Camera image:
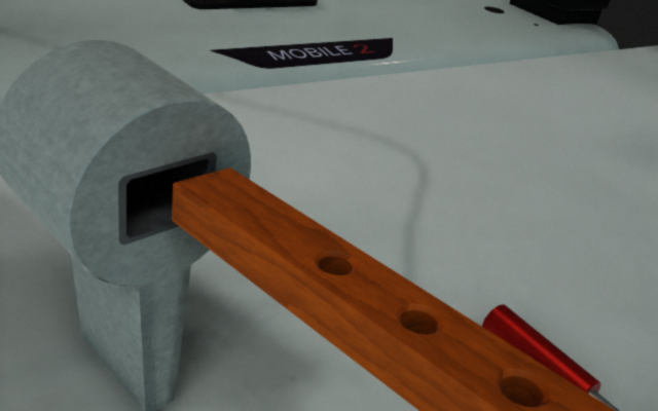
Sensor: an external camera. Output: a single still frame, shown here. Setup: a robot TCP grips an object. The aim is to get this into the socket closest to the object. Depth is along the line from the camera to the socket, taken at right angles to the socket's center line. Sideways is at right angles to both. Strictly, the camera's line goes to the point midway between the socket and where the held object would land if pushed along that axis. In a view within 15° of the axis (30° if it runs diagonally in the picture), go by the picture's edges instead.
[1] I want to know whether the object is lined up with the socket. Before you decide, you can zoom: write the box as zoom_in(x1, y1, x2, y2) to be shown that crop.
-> zoom_in(0, 0, 380, 380)
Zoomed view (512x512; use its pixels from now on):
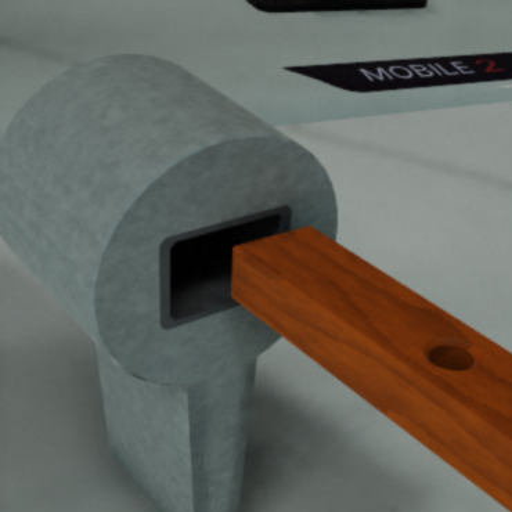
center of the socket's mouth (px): [227, 266]
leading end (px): [270, 260]
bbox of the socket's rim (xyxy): [170, 212, 283, 322]
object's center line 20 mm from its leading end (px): [346, 313]
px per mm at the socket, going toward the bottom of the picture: 6.1
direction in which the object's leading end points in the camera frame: [-0.70, -0.42, 0.58]
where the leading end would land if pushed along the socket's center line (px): [258, 250]

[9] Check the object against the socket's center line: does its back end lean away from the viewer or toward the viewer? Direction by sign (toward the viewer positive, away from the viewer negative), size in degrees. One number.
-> +2.3

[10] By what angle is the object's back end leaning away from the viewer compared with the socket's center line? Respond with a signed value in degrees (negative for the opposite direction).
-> -2.3

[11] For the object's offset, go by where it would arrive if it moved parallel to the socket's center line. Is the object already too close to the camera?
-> No

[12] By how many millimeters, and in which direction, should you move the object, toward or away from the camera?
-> 2.9 mm toward the camera

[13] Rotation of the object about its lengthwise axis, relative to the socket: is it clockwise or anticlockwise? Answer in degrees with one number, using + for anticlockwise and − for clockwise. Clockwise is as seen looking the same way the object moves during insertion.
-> -1.7

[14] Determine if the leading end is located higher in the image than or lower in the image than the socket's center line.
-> higher

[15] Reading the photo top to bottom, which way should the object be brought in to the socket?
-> Toward the bottom

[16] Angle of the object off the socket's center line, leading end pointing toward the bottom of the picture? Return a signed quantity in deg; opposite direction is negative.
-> +2.8

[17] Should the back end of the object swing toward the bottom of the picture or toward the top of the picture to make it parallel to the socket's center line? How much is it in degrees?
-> down, 2.8°
